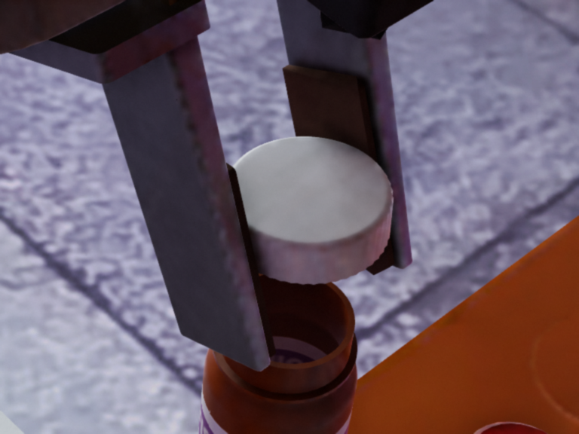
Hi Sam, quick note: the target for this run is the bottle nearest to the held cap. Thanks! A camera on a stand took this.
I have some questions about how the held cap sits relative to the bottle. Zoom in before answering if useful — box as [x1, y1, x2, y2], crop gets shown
[140, 94, 480, 434]
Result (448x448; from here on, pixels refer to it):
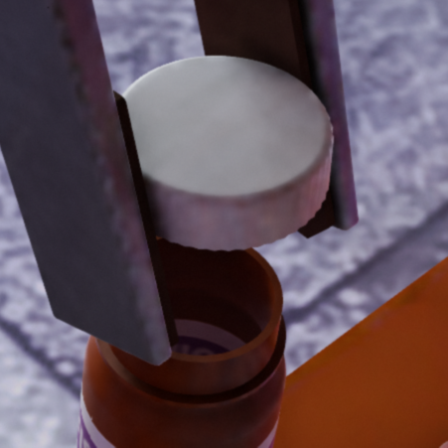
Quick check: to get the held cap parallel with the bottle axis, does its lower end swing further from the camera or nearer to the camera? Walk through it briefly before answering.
If it were straight, the held cap would be seen about 44° from end-on
It's seen about 47° from end-on
Its back end leans 47 - 44 = 3° further from the camera, so its lower end points nearer to the camera
=> further
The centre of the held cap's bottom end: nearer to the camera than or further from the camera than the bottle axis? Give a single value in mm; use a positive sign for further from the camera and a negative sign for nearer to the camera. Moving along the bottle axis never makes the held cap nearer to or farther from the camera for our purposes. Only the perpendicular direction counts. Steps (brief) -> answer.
Lower end at [218, 172], bottle at [195, 293]
Gap along the axis ≈ 29.5 mm
Pushed straight on, it lands at [202, 288]
Its miss has a component of 5.5 px further from the camera
Scale that way ≈ 4.29 px/mm
Offset = 5.5 / 4.29 = 1.3 mm
=> 1.3
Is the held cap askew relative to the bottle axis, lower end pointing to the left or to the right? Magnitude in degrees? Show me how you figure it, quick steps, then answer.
Lower end at [218, 172]
10 mm back along its center line: [221, 127]
If it were straight, that would be at [224, 130]
The difference has a component of 3.9 px to the left
At about 6.13 px/mm, that's 3.9 / 6.13 = 0.6 mm
Its back end leans asin(0.6 / 10) = 3° that way, so its lower end points to the right
=> 3° right
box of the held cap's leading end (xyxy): [108, 100, 329, 250]
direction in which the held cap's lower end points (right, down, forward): [-0.03, 0.74, 0.68]
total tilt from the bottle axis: 5°
